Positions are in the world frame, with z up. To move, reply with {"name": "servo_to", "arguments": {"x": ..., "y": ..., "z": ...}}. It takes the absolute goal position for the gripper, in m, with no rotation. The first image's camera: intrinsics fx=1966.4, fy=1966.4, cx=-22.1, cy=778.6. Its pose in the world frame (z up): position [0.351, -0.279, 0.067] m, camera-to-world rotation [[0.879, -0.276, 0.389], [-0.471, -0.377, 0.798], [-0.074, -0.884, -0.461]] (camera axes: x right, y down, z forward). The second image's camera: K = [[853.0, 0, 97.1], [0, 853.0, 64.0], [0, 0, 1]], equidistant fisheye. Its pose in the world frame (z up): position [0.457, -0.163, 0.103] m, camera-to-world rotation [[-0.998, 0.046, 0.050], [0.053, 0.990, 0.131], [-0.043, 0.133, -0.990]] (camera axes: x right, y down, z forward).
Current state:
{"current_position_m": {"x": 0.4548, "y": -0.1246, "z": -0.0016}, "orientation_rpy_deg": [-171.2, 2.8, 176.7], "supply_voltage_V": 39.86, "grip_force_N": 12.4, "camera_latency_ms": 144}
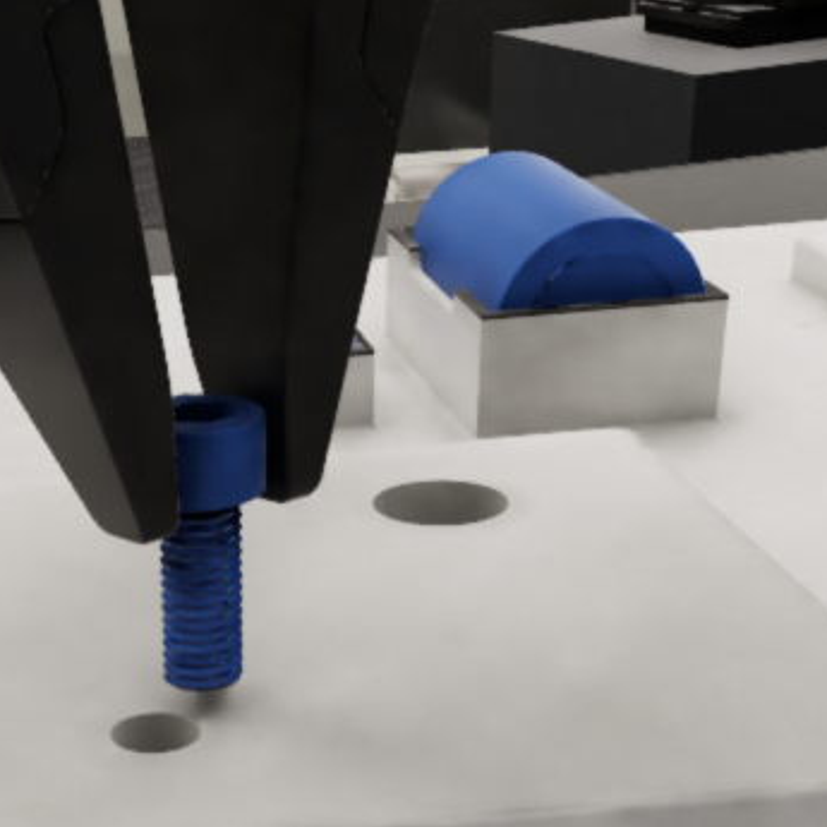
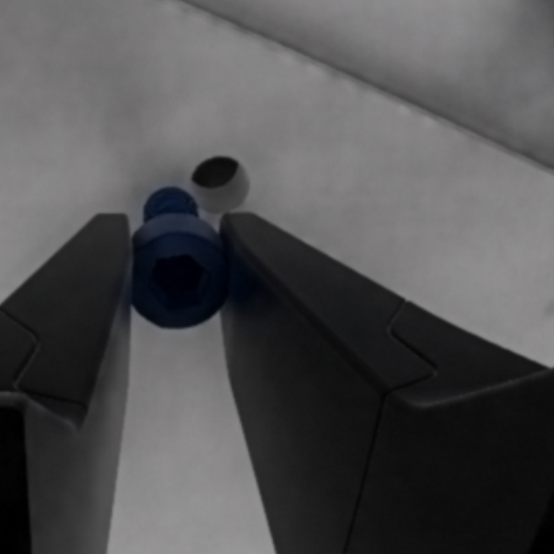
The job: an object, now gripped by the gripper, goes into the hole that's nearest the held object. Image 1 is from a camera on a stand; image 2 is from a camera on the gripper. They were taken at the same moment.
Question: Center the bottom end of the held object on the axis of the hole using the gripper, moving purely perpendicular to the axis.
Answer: {"name": "servo_to", "arguments": {"x": 0.4470, "y": -0.1275, "z": -0.0016}}
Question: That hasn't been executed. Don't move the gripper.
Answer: {"name": "servo_to", "arguments": {"x": 0.4548, "y": -0.1246, "z": -0.0016}}
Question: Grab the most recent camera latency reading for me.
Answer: 144 ms
